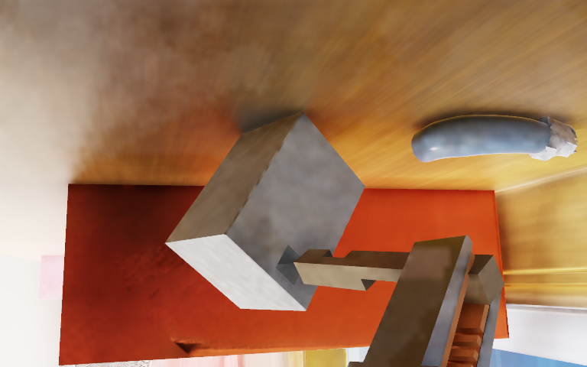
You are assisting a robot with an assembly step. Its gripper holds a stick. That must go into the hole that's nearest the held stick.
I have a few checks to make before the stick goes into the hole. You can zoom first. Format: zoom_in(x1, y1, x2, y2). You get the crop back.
zoom_in(260, 180, 410, 330)
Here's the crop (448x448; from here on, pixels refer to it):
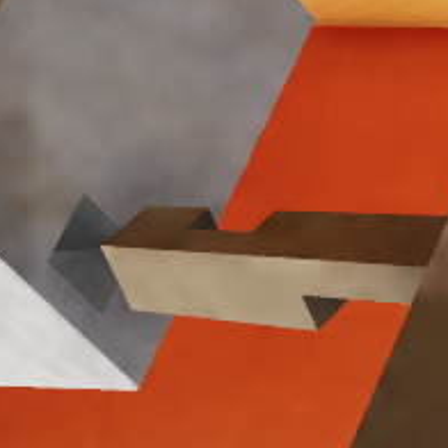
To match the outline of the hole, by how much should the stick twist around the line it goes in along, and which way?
Anticlockwise, 20°.
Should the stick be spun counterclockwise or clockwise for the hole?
Counterclockwise
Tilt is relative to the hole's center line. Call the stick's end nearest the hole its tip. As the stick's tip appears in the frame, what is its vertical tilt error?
Tip tilted up
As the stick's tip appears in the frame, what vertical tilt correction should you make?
Tip tilted down
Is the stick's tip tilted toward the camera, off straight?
No.
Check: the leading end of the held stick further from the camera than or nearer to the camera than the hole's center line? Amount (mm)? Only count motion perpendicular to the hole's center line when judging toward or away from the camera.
Nearer, 0.2 mm
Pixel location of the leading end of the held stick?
(139, 257)
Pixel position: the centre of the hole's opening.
(93, 253)
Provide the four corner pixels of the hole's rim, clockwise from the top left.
(84, 192), (137, 246), (102, 314), (46, 261)
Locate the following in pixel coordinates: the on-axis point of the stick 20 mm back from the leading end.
(255, 265)
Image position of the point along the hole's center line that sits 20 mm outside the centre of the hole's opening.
(207, 246)
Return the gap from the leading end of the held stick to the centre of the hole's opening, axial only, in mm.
8.7 mm
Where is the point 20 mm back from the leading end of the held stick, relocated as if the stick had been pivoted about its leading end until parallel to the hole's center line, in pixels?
(261, 250)
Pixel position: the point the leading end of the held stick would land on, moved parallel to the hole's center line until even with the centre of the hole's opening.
(92, 260)
